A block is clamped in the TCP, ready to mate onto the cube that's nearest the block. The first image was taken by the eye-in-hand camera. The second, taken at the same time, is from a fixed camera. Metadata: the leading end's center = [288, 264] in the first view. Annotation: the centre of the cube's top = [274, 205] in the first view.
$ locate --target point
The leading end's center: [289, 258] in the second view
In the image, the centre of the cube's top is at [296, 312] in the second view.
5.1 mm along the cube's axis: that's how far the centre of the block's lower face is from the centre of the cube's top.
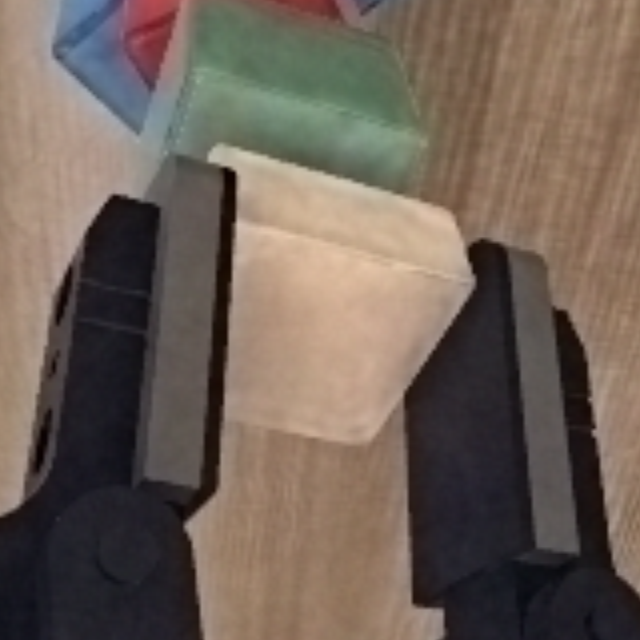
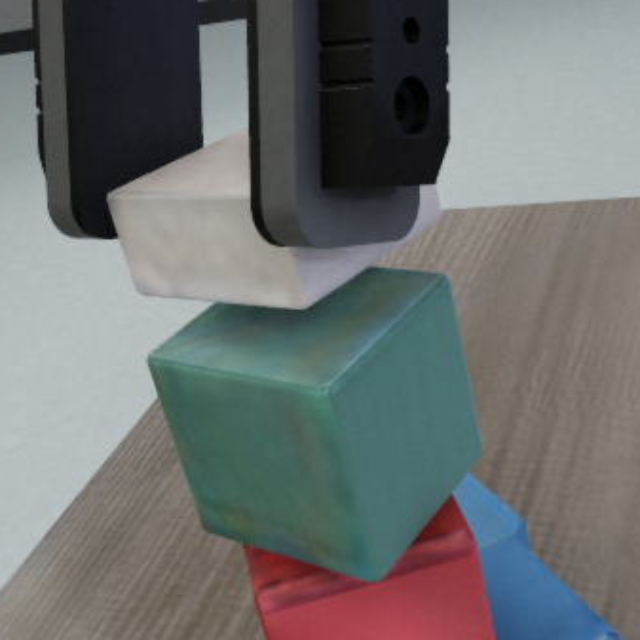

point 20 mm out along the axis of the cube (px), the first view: [284, 302]
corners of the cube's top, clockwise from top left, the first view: [189, 65], [435, 136], [346, 323], [123, 270]
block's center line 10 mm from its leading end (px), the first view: [297, 319]
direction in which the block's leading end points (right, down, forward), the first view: [-0.12, -0.68, 0.72]
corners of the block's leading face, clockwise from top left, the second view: [135, 297], [274, 217], [446, 219], [310, 313]
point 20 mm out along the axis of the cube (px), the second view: [259, 169]
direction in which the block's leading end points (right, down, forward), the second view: [0.25, 0.93, 0.29]
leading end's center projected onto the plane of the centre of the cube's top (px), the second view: [298, 292]
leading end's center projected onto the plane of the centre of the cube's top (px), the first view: [285, 241]

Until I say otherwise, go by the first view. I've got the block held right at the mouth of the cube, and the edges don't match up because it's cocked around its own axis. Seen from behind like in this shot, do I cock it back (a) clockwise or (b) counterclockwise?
b

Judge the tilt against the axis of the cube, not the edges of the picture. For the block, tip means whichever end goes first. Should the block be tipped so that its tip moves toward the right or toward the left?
Its tip should move toward the right.

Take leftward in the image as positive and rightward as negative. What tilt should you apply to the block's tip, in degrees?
-2°

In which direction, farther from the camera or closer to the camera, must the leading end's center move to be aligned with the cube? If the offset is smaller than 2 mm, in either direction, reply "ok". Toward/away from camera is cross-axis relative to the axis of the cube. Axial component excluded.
closer

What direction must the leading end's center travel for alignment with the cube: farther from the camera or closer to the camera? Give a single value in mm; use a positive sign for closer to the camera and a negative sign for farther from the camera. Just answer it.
+5.6

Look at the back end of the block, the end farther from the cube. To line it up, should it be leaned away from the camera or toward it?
Toward it

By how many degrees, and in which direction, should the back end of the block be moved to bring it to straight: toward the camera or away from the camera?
5°, toward the camera

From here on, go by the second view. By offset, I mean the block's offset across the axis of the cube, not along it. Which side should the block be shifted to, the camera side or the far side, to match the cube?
The camera side, 5.6 mm.
